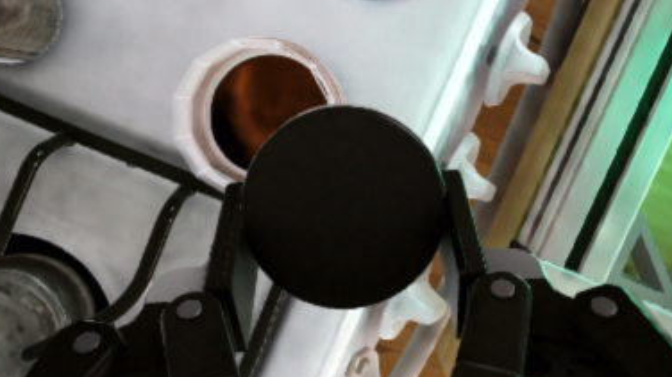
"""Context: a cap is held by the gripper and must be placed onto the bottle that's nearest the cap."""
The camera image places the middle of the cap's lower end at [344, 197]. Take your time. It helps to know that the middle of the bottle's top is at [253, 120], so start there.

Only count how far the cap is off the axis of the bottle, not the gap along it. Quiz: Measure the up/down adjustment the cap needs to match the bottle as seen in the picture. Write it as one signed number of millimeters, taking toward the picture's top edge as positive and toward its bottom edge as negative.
+20 mm
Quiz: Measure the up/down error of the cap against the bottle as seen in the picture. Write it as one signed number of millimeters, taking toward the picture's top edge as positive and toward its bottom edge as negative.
-20 mm
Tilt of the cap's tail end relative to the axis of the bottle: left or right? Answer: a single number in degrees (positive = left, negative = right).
-1
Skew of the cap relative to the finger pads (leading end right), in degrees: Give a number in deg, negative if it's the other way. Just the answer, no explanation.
-2
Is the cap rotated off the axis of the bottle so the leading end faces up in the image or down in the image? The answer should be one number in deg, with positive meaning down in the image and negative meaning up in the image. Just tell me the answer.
-1
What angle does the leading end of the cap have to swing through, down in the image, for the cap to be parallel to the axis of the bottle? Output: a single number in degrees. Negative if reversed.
1
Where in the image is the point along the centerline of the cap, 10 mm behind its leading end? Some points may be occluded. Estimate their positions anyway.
[344, 204]
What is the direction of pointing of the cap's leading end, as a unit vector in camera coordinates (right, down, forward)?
[-0.06, -0.13, 0.99]
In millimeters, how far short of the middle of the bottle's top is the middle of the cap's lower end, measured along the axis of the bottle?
Unclear from nearly end-on: about 0 to 13 mm. A look from the side would settle it.
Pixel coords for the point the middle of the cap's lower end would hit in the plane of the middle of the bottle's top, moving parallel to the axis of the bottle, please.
[344, 194]
